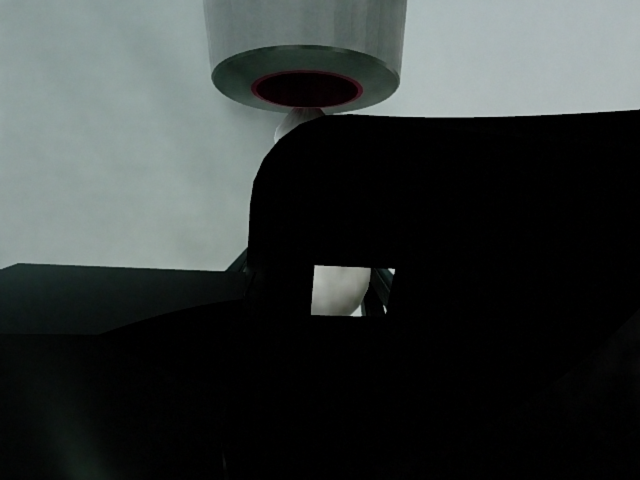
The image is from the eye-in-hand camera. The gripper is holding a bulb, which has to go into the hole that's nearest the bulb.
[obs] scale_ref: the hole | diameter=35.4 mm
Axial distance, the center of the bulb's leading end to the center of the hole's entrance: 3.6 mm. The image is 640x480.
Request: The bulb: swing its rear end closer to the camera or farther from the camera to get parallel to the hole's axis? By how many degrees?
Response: 14° closer

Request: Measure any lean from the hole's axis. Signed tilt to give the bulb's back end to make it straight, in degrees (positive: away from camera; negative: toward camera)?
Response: -14°

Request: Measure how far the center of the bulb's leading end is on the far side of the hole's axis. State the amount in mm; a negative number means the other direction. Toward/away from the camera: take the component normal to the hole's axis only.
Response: 3.8

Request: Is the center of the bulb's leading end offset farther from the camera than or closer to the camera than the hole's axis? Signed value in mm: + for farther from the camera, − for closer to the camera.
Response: 3.8

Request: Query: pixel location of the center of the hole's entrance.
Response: (307, 93)

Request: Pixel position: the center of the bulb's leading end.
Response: (306, 107)

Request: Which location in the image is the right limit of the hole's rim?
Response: (357, 94)

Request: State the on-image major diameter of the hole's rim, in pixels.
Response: 102

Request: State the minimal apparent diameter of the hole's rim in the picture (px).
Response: 34

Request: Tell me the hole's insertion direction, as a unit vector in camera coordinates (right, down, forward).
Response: [0.00, -0.96, -0.29]

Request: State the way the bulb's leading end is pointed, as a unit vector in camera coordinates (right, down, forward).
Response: [0.01, -0.86, -0.51]

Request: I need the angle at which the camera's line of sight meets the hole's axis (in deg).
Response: 74

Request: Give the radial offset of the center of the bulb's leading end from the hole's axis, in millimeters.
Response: 3.8
